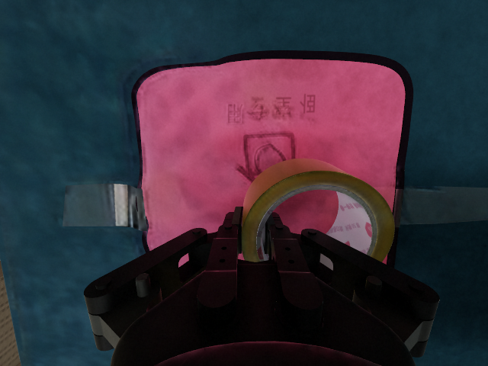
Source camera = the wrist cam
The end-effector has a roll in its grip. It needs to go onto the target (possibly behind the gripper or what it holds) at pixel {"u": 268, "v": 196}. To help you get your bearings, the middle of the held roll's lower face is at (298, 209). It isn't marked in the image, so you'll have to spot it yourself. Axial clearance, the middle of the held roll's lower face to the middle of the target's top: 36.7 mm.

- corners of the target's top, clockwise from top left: (131, 59), (410, 56), (383, 312), (151, 311)
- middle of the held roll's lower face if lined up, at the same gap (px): (272, 205)
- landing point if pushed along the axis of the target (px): (289, 200)
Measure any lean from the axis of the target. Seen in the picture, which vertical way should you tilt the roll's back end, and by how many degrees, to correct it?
Up, 9°
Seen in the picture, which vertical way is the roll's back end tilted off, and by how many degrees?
Down, 9°
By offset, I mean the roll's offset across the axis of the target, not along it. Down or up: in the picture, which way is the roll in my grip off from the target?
down
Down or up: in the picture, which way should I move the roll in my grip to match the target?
up
